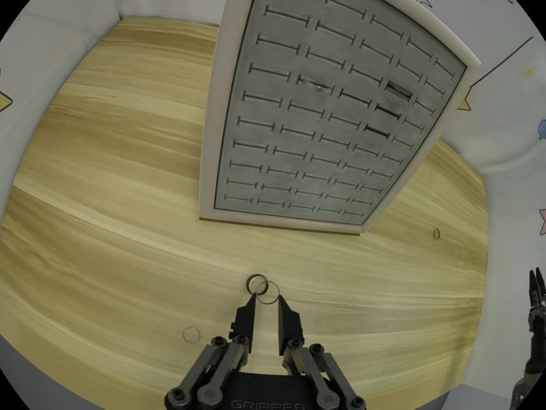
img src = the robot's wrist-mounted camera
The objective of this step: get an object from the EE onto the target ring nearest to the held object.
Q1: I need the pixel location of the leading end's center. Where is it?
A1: (267, 292)
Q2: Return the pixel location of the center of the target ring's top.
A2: (259, 286)
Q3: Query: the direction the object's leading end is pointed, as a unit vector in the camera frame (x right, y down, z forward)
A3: [-0.07, 0.30, 0.95]
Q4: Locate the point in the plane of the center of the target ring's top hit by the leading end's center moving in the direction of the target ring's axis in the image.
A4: (259, 286)
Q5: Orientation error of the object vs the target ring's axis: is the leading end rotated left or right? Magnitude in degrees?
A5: Hard to tell from this view: somewhere between 25.0° left and 17.0° right. I'd look again from closer, or from another side.
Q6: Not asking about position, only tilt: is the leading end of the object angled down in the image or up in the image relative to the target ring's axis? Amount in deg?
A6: Unclear from this view: probably between 5.0° up and 37.0° down. I'd look again from closer, or from another side.
